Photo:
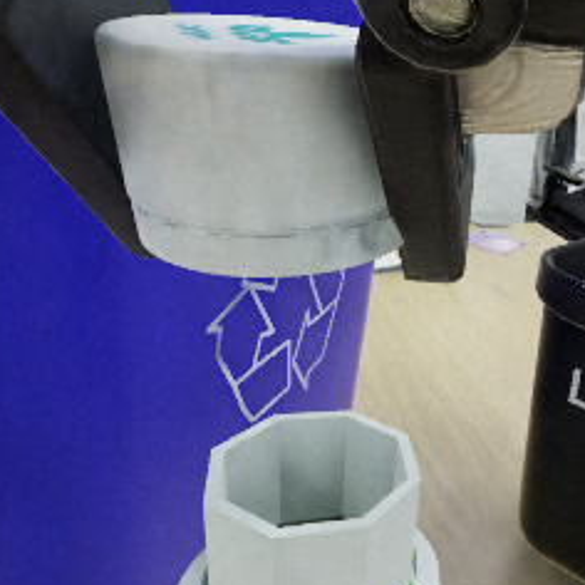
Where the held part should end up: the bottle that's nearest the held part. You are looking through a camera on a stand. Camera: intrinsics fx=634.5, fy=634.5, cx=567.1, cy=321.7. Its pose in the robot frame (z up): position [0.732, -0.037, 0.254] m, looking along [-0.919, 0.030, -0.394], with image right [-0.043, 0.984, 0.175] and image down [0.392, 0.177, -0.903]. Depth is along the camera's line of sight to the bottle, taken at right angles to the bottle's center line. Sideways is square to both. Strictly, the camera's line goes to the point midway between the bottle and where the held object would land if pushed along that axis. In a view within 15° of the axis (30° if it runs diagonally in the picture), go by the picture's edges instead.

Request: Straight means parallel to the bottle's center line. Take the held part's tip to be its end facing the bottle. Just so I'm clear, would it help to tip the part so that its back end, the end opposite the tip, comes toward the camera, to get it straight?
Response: No
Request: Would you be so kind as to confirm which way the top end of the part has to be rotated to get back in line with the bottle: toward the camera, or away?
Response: Away
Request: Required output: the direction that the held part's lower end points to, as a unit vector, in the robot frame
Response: [-0.11, 0.06, -0.99]
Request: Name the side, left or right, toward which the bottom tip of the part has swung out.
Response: right
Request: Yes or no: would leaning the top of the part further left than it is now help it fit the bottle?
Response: no
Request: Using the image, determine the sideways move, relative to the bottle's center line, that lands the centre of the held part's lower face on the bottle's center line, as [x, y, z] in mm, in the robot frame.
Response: [10.8, 8.3, 0.0]
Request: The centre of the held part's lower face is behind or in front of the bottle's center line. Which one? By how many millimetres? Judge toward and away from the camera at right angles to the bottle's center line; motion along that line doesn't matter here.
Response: 13 mm behind
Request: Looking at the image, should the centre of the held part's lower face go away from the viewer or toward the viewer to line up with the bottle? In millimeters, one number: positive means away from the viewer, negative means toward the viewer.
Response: -13
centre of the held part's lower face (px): [288, 223]
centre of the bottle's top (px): [317, 464]
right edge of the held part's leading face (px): [416, 220]
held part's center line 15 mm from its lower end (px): [272, 91]
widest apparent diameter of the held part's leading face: 275 px
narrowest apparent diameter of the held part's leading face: 95 px
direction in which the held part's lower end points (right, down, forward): [-0.10, 0.86, 0.49]
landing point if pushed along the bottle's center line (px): [288, 406]
